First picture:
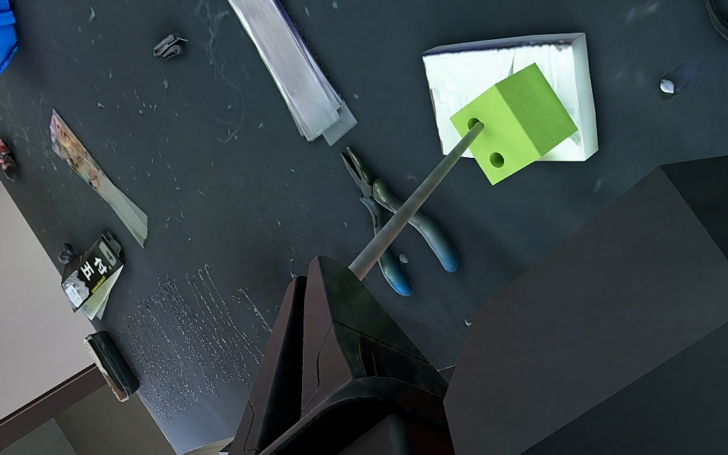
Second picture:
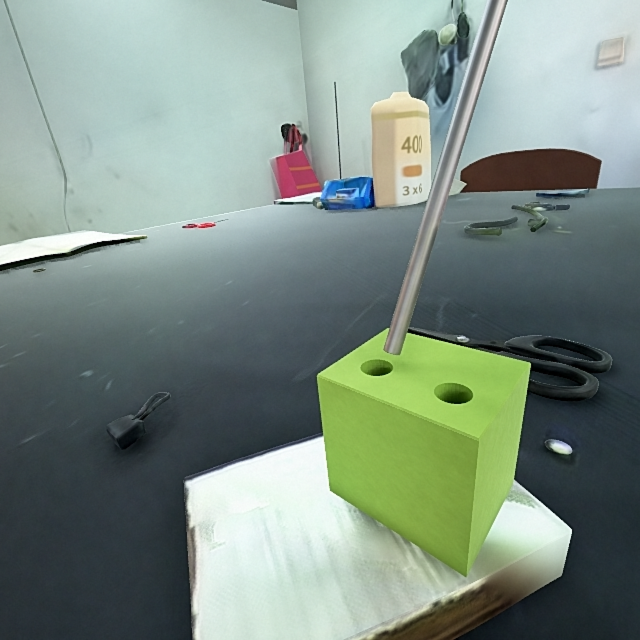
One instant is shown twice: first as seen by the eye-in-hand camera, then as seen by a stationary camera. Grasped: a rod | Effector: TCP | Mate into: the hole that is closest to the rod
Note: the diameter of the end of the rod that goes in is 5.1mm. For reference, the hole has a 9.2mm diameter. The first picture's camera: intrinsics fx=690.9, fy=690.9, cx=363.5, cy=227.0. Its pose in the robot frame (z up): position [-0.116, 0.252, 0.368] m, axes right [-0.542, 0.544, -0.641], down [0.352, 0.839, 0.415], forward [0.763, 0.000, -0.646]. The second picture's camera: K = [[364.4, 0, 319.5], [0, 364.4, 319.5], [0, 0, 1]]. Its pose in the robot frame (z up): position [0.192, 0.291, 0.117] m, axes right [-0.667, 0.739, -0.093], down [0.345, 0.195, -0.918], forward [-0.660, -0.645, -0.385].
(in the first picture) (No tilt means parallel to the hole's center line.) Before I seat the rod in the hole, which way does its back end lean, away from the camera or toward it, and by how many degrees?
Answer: Toward the camera, by 23 degrees.
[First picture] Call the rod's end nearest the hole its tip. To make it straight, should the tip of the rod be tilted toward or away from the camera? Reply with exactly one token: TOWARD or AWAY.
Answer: TOWARD
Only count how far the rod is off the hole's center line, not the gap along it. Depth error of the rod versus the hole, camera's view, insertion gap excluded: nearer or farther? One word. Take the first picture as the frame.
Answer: nearer
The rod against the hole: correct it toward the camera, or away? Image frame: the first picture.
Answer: away
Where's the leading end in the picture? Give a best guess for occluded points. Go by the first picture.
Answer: [479, 126]
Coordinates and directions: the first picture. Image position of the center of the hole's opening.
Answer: [474, 125]
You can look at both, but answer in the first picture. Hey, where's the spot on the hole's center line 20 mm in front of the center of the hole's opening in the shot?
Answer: [454, 138]
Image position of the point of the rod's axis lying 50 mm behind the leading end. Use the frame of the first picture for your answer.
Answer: [462, 147]
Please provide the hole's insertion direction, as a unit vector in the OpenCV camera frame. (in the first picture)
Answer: [0.64, -0.42, 0.65]
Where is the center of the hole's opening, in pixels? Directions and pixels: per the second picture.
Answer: [376, 367]
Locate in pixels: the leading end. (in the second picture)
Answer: [391, 352]
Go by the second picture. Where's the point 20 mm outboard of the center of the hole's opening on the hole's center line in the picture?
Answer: [374, 300]
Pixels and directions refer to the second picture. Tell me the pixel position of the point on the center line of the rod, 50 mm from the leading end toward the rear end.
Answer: [445, 173]
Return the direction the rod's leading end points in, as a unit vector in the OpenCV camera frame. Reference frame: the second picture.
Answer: [-0.25, 0.95, 0.16]
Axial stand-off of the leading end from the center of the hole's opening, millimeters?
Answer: 3.0 mm
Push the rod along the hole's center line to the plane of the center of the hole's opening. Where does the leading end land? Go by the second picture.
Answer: [391, 361]
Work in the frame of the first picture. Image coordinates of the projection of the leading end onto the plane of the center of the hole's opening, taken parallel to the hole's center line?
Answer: [482, 124]
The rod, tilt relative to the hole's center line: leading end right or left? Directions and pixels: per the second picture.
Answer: left
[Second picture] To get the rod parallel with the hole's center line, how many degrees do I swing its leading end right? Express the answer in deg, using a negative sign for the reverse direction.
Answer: 18
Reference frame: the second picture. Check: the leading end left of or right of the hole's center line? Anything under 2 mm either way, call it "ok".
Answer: right
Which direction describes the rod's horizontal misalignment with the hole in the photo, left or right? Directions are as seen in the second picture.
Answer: Right
